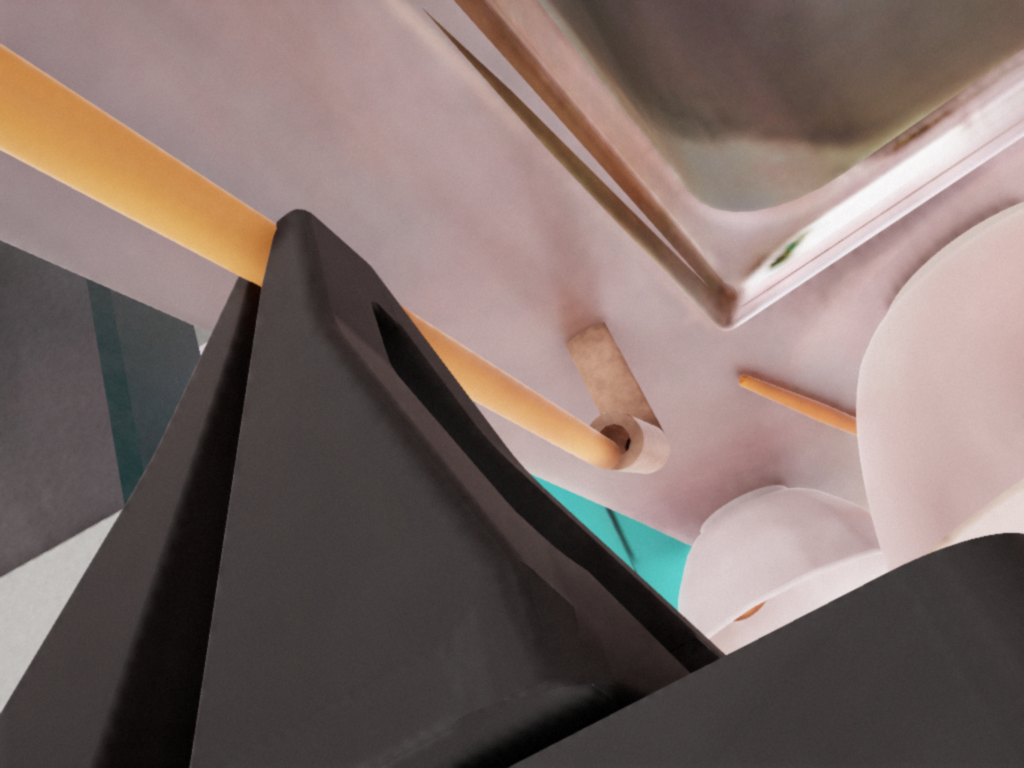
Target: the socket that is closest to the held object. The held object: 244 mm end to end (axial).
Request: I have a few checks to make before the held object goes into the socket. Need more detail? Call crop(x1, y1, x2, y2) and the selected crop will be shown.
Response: crop(550, 400, 670, 520)
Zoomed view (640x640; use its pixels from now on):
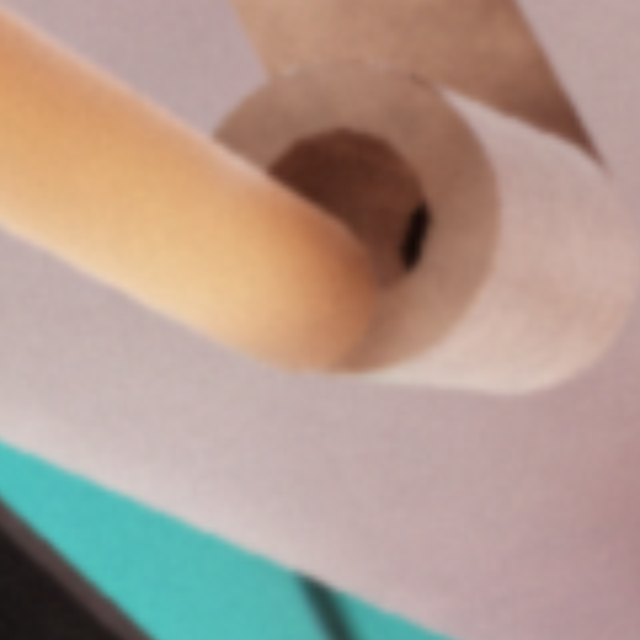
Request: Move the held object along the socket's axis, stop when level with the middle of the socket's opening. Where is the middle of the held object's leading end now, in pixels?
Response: [311, 298]
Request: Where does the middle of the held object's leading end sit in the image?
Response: [306, 297]
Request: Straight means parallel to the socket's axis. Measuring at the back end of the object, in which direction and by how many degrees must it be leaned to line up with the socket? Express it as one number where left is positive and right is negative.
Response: -7°
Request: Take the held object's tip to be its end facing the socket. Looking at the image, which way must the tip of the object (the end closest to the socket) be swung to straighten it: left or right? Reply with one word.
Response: left
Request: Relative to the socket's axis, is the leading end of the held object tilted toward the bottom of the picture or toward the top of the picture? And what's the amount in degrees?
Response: down, 8°
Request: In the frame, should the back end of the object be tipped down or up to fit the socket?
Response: down
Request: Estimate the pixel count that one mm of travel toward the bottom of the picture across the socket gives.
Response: 22.7
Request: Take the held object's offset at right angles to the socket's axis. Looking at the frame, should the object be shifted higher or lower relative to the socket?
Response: Higher
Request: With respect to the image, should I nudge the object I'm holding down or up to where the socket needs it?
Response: up
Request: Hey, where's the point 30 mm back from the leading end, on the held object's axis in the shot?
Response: [70, 158]
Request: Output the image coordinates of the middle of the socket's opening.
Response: [340, 217]
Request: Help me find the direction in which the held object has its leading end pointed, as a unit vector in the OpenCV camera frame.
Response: [0.39, 0.25, 0.89]
